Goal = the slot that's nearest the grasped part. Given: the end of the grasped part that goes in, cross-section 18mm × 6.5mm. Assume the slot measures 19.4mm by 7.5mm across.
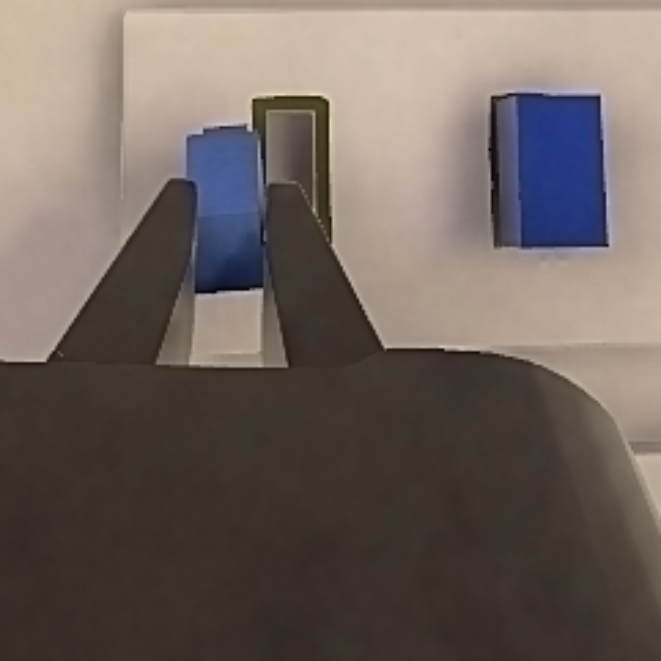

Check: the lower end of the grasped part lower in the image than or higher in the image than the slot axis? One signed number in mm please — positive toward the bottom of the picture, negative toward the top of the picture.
+2
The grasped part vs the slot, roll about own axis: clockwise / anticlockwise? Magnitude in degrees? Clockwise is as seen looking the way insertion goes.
5.5 degrees anticlockwise
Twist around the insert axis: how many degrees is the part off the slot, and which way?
5.5°, counterclockwise
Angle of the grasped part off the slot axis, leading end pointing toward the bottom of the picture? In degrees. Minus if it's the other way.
-17.2
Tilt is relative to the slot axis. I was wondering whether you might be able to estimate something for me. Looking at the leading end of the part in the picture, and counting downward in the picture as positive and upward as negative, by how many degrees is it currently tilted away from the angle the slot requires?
-17.2°
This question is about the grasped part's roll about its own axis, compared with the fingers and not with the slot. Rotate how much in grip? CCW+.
-8.0°
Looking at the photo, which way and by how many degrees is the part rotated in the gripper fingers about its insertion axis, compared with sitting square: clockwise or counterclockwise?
counterclockwise, 8.0°
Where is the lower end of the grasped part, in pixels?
[232, 187]
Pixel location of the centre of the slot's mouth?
[291, 175]
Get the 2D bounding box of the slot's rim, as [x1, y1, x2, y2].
[265, 109, 317, 243]
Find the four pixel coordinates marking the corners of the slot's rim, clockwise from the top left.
[265, 109], [316, 109], [317, 242], [266, 243]
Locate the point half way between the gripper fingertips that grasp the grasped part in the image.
[224, 208]
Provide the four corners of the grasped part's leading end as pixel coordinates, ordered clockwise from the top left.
[202, 127], [248, 123], [261, 246], [216, 251]
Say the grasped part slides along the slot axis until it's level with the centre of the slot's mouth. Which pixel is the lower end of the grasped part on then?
[232, 188]
